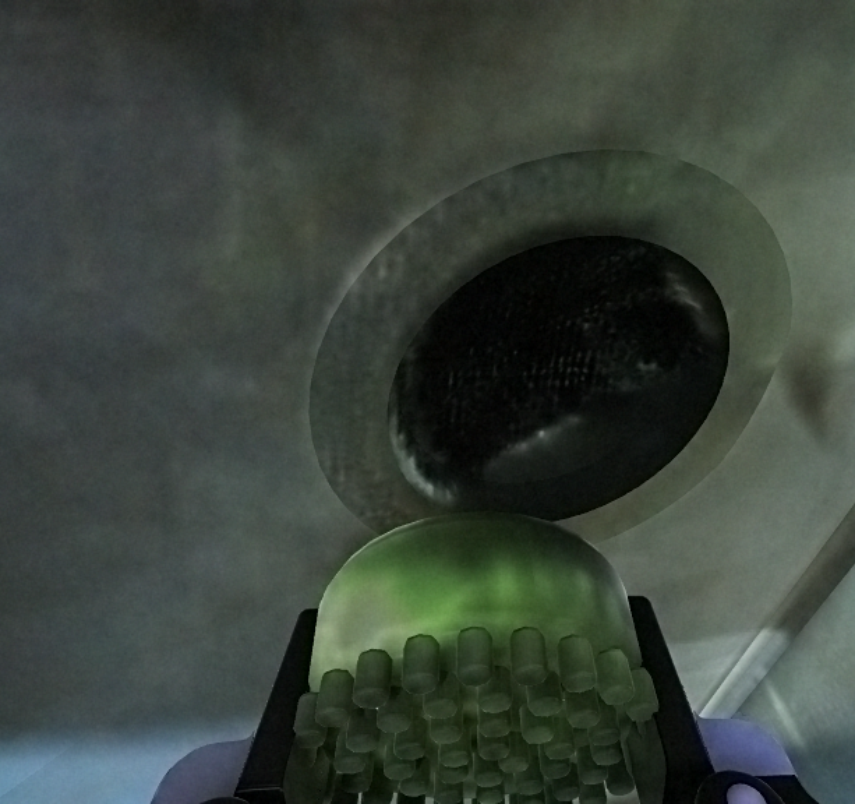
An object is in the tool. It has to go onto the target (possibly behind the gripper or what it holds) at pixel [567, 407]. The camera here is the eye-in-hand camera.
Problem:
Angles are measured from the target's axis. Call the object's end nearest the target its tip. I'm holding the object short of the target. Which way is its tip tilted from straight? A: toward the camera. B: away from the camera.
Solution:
B
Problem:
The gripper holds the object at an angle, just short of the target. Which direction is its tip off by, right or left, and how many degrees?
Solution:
Right, 10 degrees
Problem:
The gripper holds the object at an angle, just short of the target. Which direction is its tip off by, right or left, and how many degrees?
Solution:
Right, 10 degrees
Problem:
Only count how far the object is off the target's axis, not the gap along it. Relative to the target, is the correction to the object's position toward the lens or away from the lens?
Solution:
Toward the lens
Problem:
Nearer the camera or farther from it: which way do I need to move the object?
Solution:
Nearer the camera.
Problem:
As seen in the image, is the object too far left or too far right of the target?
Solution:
Too far left
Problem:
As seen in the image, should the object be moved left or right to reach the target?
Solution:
Right
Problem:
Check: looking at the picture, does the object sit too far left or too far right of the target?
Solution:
Too far left
